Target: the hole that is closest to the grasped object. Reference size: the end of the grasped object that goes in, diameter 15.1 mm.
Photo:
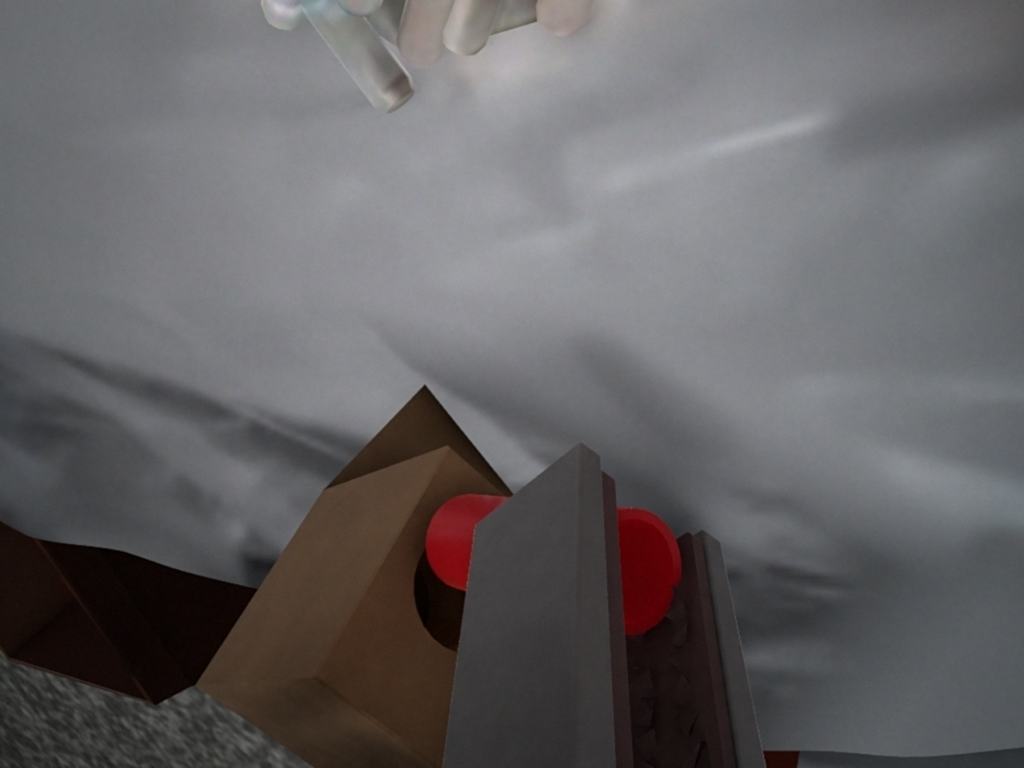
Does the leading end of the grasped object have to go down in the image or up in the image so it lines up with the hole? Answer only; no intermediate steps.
down

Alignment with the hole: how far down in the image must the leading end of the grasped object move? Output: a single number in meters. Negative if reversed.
0.0076

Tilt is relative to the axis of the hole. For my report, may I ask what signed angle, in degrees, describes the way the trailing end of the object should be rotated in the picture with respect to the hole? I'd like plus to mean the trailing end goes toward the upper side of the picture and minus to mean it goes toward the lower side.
+11°

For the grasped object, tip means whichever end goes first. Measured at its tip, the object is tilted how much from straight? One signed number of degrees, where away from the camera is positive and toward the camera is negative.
+9°

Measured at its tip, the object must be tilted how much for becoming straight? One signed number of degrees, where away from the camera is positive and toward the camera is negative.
-9°

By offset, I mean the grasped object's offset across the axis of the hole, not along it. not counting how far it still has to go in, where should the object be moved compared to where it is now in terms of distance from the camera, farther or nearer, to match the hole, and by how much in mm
farther, 1.6 mm

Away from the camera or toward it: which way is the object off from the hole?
toward

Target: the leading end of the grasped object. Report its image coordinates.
(465, 541)

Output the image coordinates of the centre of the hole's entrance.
(466, 589)

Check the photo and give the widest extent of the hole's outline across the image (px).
126

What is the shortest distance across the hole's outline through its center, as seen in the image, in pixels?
101

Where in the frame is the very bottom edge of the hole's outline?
(477, 652)

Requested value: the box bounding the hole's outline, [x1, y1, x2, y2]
[413, 528, 514, 653]

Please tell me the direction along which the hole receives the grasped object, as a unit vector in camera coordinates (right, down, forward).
[-0.60, 0.24, 0.76]

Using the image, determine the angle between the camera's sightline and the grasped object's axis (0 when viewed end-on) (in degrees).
28

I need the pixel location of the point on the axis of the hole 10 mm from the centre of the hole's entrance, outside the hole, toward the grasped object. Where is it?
(502, 583)

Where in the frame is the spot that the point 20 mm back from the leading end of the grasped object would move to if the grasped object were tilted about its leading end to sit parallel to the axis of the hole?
(544, 523)

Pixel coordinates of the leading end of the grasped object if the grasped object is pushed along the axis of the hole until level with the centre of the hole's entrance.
(449, 544)
